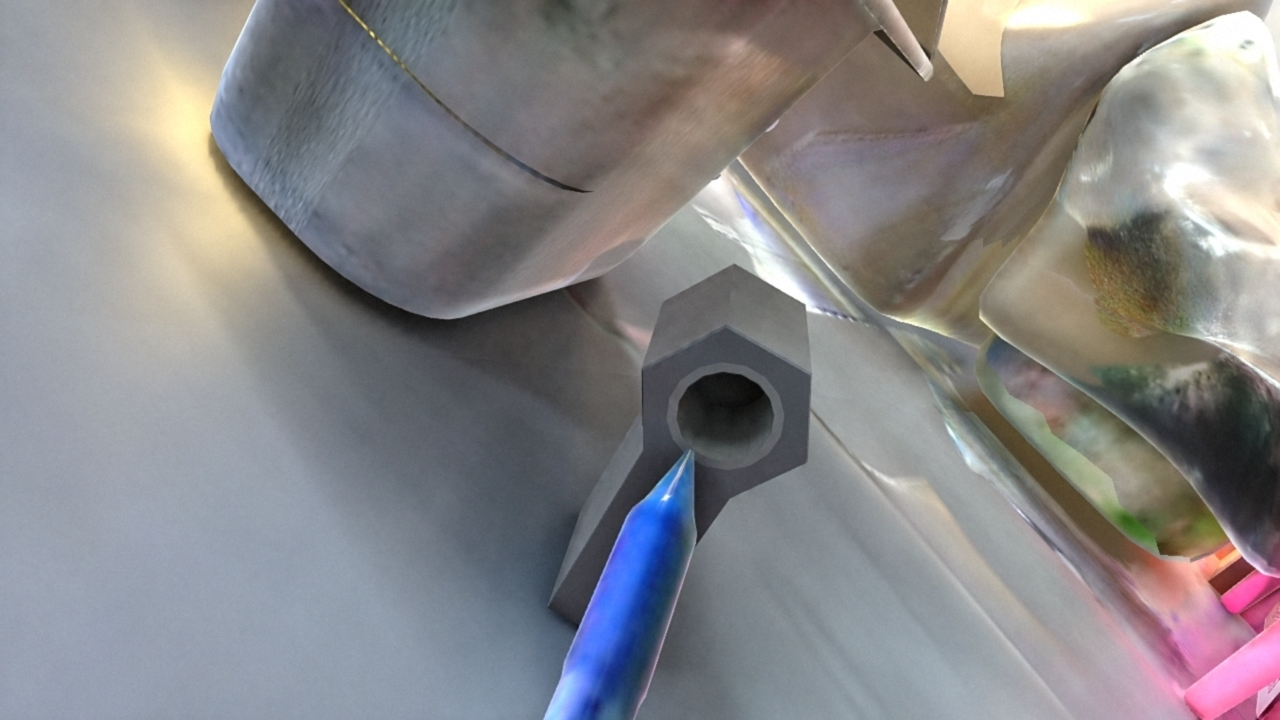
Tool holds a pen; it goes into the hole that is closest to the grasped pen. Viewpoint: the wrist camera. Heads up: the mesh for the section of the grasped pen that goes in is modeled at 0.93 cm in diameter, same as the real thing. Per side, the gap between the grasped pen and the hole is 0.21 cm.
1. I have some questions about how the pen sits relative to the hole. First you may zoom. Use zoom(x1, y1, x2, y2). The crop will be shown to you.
zoom(560, 310, 850, 600)
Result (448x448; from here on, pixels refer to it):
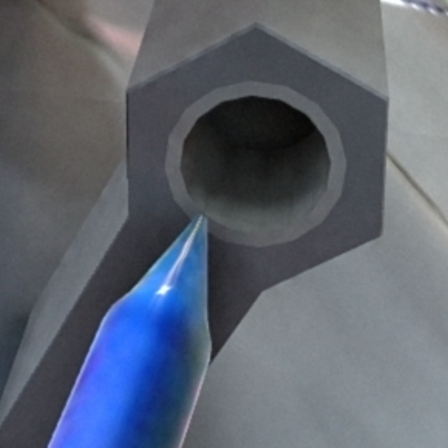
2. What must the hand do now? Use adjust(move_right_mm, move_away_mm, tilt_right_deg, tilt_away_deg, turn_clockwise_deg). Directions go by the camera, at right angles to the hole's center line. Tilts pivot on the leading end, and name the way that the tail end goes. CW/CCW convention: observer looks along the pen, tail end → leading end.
adjust(4.2, -5.7, 6, -9, 0)
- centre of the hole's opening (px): (255, 165)
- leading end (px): (201, 220)
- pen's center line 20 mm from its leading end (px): (152, 355)
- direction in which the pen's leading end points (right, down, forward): [0.24, -0.48, 0.84]
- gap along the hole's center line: 1.2 mm
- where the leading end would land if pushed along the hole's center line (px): (202, 214)
